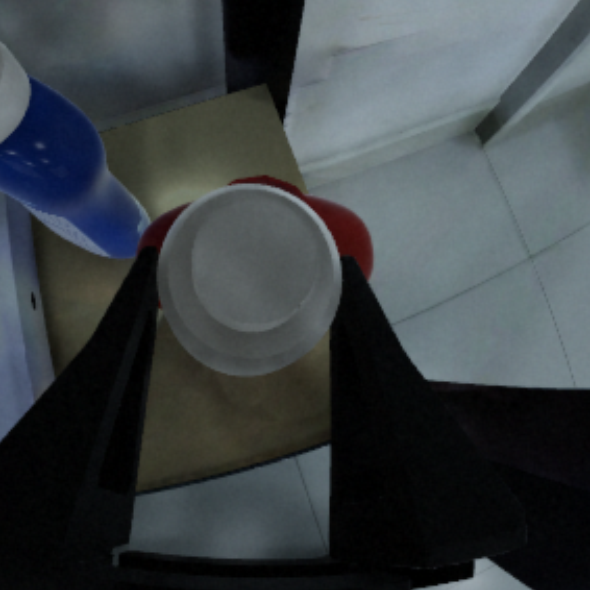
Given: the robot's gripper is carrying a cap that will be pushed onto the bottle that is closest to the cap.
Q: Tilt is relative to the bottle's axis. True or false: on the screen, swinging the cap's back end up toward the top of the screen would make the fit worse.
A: True

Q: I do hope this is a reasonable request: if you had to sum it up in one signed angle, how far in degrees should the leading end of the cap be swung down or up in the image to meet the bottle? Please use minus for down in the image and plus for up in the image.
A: +4°

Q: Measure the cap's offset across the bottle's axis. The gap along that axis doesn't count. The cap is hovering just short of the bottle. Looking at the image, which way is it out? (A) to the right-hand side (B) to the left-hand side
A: B

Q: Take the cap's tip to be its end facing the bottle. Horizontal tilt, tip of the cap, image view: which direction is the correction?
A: Right

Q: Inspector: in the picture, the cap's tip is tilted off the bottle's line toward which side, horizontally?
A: Left

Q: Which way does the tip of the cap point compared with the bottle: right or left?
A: Left

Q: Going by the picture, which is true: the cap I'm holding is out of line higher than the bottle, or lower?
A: lower

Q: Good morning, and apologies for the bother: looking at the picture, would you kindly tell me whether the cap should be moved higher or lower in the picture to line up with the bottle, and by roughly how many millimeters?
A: Higher, by 20.6 mm

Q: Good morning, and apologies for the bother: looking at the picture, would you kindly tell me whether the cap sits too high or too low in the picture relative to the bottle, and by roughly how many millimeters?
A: Too low, by 20.6 mm
